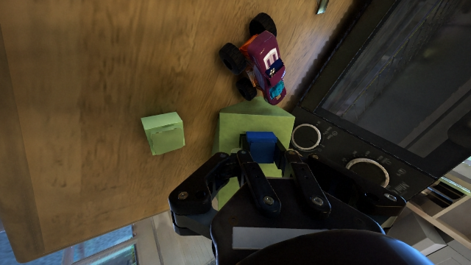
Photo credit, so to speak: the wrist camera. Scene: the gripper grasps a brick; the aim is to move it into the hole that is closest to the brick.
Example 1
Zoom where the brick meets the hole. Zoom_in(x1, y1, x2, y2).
zoom_in(210, 80, 310, 180)
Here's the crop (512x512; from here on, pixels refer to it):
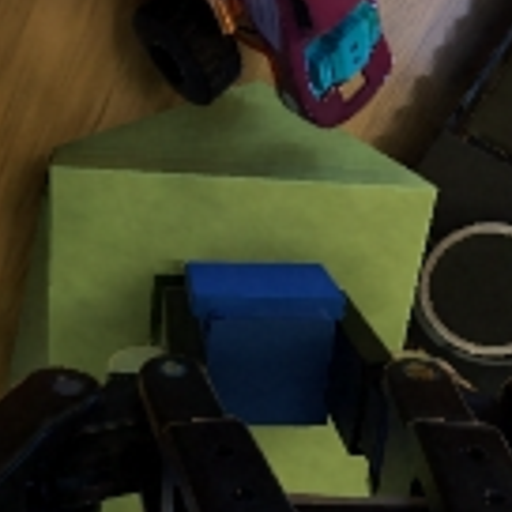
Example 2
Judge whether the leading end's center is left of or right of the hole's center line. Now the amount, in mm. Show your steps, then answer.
Leading end at [248, 323], hole at [220, 344]
Gap along the axis ≈ 1.5 mm
Pushed straight in, it lands at [247, 321]
Its miss has a component of 32.8 px right
Scale that way ≈ 4.07 px/mm
Offset = 32.8 / 4.07 = 8.1 mm
Answer: 8.1 mm right
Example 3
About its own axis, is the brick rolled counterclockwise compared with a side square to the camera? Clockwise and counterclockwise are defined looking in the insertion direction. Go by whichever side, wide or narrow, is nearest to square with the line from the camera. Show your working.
Across its leading end, its midline runs from [182, 322] to [314, 324]
Square to the camera, that would run from [186, 345] to [312, 301]
So it's rolled about 23° clockwise
Answer: no
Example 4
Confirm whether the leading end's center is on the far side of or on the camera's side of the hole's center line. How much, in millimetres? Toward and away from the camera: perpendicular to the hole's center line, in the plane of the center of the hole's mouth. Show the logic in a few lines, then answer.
Leading end at [248, 323], hole at [220, 344]
Gap along the axis ≈ 1.5 mm
Pushed straight in, it lands at [247, 321]
Its miss has a component of 14.8 px towards the camera
Scale that way ≈ 3.61 px/mm
Offset = 14.8 / 3.61 = 4.1 mm
Answer: 4.1 mm to the camera's side
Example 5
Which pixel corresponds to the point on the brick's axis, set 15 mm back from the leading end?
[259, 353]
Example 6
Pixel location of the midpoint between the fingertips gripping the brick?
[249, 325]
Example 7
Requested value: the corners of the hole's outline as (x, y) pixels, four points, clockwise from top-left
[153, 273], [301, 281], [281, 409], [144, 402]
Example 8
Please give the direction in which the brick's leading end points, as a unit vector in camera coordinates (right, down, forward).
[-0.01, -0.37, 0.93]
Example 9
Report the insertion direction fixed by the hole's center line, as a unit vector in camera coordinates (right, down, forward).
[0.00, -0.37, 0.93]
